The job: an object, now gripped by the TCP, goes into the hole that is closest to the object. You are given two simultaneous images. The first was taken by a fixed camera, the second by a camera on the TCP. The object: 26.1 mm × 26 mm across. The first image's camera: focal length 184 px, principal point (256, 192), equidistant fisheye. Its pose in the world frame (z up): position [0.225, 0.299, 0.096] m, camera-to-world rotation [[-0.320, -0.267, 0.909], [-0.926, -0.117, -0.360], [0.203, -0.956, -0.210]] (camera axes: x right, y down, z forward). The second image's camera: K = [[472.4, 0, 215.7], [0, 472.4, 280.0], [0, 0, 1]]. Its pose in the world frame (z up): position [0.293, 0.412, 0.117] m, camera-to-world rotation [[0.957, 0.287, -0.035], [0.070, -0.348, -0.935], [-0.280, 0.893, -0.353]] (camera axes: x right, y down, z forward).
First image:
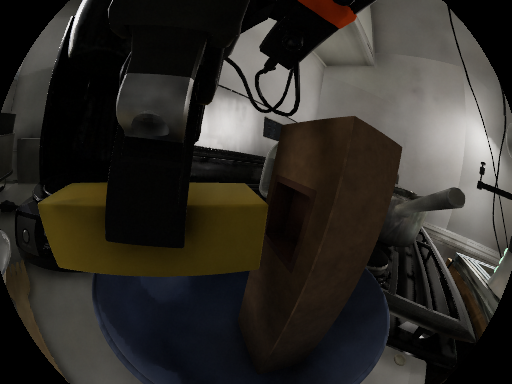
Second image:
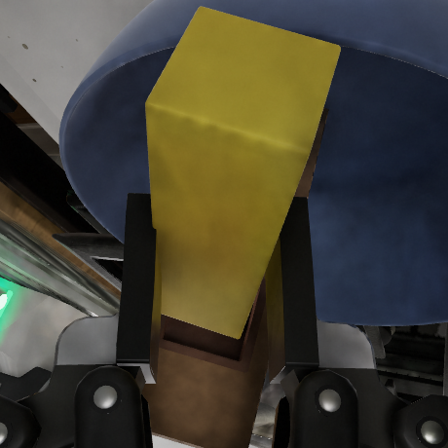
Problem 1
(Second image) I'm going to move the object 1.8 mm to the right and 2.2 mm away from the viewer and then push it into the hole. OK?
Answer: No. That move goes the wrong way. Tilt the object's tail end 7° toward the viewer, pivoting on its leading end. Twist it 3° anticlockwise, as seen from its tail end. Move the object 1.8 mm to the right and 2.2 mm toward the viewer. Then slide it straight in.
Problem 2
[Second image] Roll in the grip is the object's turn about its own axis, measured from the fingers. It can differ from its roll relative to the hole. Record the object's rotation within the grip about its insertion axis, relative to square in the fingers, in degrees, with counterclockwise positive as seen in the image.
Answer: -18°
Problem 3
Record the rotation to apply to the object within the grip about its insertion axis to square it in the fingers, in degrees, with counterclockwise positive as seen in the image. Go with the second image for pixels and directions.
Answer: +18°
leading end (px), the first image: (251, 223)
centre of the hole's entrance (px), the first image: (283, 219)
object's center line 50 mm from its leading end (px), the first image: (123, 225)
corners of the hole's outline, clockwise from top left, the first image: (277, 181), (310, 197), (290, 264), (265, 233)
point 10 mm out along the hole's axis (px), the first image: (262, 217)
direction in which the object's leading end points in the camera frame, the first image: [0.94, 0.00, 0.35]
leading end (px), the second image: (211, 289)
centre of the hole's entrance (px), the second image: (211, 311)
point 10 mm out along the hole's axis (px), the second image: (214, 302)
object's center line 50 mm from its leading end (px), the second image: (228, 189)
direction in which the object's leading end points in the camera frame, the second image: [-0.09, 0.45, 0.89]
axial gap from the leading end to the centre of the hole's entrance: 14.8 mm
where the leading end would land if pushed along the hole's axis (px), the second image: (208, 304)
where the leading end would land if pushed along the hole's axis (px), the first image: (284, 225)
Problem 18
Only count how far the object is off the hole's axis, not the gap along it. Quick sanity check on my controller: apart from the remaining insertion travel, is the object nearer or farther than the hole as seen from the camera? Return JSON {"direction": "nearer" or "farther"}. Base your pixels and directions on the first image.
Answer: {"direction": "nearer"}
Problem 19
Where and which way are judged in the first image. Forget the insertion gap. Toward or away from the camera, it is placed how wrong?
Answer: Too much toward the camera
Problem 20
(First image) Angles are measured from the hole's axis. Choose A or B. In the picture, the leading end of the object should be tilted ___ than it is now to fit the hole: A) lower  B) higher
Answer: A
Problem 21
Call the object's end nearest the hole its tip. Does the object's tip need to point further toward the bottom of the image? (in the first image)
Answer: Yes
